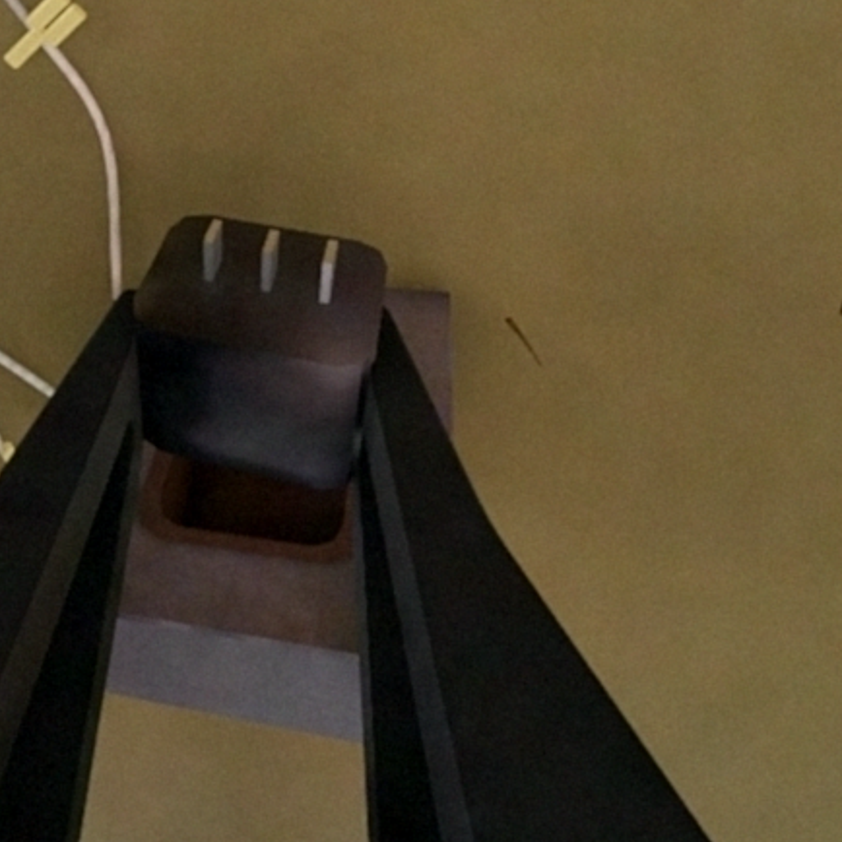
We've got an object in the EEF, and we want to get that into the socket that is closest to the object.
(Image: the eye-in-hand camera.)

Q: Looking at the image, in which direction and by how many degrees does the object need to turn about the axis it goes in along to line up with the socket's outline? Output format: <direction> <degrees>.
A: counterclockwise 3
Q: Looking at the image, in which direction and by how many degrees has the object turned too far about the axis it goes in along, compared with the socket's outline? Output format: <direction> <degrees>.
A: clockwise 3
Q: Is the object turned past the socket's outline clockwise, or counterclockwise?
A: clockwise
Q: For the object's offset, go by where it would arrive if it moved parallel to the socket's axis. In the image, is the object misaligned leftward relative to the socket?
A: No
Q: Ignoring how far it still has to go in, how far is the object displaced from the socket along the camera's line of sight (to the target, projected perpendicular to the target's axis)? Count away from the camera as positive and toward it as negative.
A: -15.4 mm
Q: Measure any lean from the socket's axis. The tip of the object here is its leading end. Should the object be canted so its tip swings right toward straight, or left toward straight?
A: Right
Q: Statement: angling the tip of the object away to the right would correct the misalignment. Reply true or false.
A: true
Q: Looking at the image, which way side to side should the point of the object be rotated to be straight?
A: Right
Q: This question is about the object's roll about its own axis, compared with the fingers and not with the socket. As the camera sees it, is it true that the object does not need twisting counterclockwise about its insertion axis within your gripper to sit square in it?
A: No
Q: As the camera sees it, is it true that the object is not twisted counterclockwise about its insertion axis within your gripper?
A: Yes
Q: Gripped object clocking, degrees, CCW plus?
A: -11°
